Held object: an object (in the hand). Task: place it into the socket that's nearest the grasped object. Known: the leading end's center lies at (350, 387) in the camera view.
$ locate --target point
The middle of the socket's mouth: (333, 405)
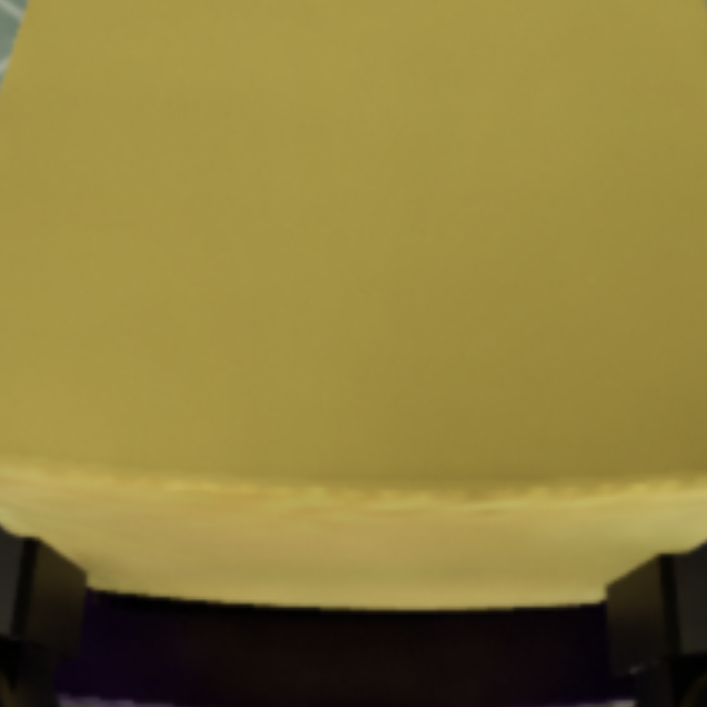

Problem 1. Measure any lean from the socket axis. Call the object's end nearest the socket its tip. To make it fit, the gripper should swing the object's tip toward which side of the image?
Right
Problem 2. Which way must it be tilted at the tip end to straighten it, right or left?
right
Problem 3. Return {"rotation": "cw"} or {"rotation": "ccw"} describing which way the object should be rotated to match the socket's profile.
{"rotation": "ccw"}
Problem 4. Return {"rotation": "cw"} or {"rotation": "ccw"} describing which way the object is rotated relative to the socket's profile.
{"rotation": "cw"}
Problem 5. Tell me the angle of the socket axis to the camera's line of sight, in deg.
19°
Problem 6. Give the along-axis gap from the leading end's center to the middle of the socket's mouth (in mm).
9.6 mm
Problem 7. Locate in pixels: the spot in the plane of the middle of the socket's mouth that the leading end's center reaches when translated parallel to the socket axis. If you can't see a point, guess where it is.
(353, 407)
